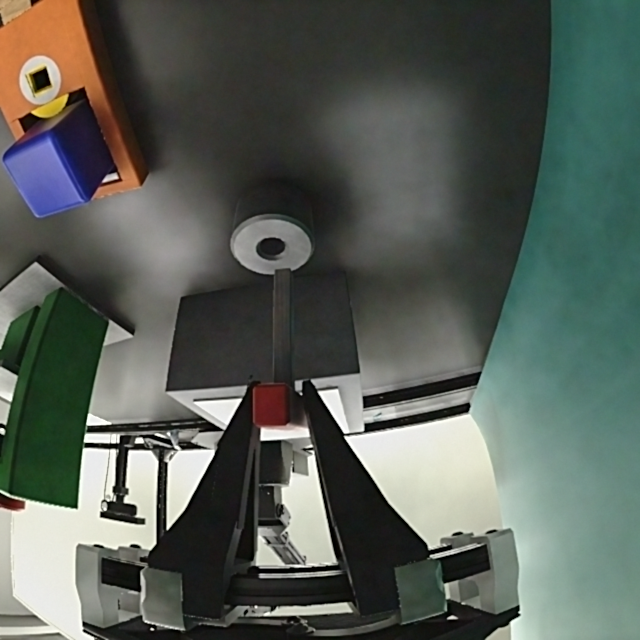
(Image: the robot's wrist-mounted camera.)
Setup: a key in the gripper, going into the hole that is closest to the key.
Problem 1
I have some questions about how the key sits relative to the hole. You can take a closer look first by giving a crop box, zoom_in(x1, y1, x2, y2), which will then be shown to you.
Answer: zoom_in(240, 200, 370, 330)
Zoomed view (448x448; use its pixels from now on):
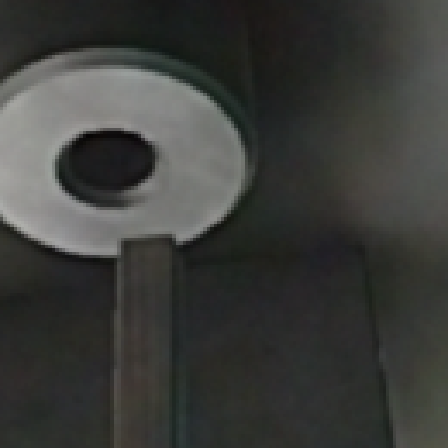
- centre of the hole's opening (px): (111, 169)
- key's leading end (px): (151, 247)

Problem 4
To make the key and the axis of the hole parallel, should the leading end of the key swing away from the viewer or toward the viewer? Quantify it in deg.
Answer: 11° away

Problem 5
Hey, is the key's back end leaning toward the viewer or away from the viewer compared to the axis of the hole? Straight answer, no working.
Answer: away
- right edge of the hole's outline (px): (166, 170)
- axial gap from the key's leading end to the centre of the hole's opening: 16 mm
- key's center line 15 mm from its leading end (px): (151, 343)
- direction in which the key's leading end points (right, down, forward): [-0.04, -0.93, 0.36]
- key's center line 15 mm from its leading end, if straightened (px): (152, 332)
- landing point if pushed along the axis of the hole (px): (151, 169)
